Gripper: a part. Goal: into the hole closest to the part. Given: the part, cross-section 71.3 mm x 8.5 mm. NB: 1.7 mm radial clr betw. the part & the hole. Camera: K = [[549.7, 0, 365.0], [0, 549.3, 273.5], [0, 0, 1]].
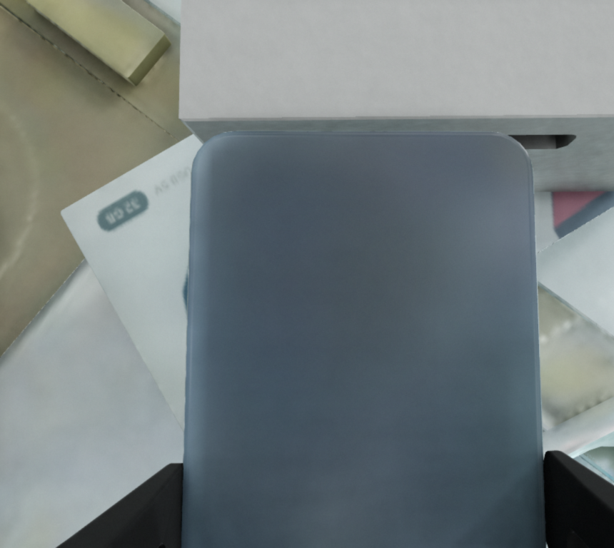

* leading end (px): (362, 134)

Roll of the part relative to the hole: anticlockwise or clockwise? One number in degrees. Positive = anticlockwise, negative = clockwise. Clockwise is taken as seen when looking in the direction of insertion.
-1.0

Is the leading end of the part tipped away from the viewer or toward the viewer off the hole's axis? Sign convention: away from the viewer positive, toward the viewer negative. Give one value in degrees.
0.9

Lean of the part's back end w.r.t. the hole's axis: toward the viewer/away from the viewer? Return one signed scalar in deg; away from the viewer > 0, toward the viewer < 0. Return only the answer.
-0.9

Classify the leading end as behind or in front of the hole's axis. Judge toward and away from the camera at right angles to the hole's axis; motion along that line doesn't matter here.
in front

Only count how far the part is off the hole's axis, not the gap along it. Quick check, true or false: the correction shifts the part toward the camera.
False
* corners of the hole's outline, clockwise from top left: (289, 137), (580, 134), (563, 148), (295, 151)

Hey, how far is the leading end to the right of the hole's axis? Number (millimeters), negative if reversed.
-16.3

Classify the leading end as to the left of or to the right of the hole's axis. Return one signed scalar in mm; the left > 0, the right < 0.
16.3
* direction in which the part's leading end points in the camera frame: [0.00, -1.00, 0.10]
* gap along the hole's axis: 7.6 mm
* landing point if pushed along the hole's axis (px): (362, 100)
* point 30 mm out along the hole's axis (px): (433, 254)
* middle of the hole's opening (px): (431, 143)
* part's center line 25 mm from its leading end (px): (363, 250)
